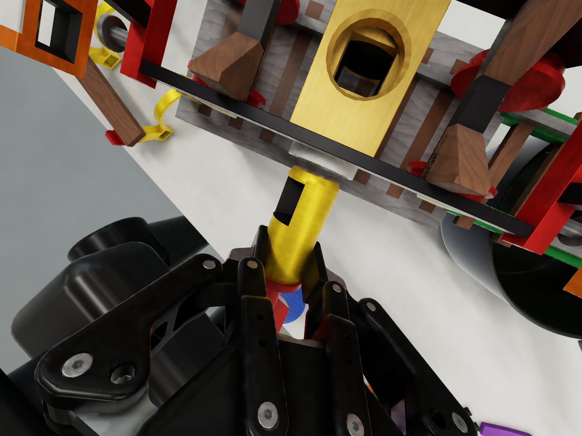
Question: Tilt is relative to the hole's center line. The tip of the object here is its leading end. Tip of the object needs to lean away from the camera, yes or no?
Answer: Yes
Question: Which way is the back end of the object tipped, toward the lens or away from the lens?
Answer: Away from the lens
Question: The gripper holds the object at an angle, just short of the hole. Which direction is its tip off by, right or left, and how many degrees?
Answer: Left, 2 degrees
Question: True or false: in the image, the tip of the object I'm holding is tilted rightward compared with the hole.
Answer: False
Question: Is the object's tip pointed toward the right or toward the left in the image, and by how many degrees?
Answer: Toward the left, 2°
